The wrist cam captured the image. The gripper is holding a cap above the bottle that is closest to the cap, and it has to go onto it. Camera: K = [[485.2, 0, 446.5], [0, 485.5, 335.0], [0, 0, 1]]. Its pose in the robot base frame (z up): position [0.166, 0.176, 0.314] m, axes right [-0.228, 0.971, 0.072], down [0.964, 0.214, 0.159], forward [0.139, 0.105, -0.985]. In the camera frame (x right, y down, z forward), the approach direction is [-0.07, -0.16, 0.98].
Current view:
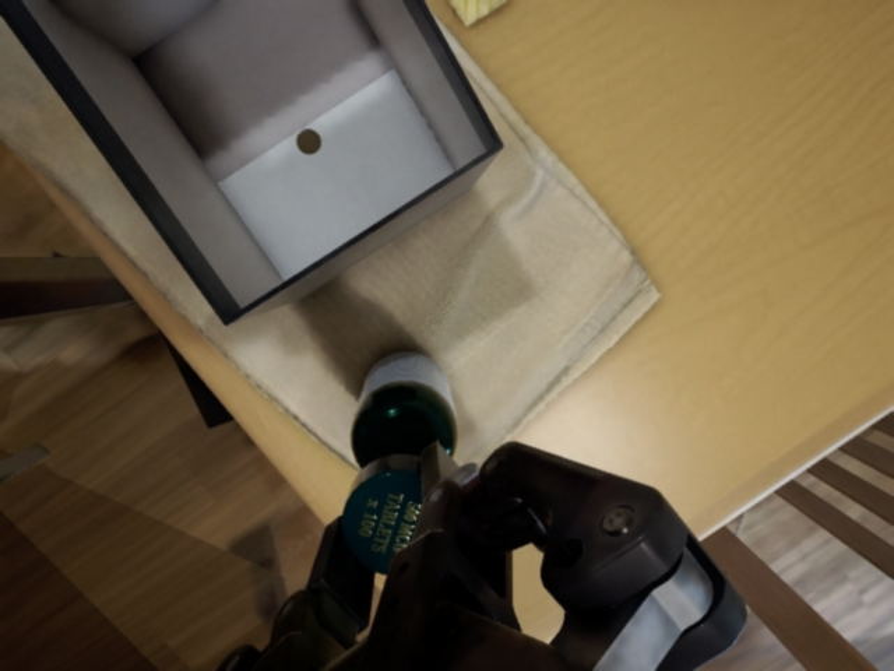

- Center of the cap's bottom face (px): (401, 504)
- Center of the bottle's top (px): (404, 459)
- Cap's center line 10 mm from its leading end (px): (400, 519)
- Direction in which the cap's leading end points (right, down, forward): [-0.05, -0.17, 0.98]
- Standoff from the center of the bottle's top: 21.7 mm
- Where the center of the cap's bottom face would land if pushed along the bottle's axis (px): (402, 478)
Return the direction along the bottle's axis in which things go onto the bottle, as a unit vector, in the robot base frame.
[0.00, 0.00, -1.00]
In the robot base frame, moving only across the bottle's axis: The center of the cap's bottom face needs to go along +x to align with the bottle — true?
No
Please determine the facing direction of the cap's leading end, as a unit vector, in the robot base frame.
[-0.02, 0.02, -1.00]
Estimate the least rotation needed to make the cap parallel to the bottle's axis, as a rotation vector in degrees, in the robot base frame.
[-1, -1, 0]
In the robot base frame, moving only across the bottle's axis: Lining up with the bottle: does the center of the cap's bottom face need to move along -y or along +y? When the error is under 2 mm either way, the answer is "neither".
neither
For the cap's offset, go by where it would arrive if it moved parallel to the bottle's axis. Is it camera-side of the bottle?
No.
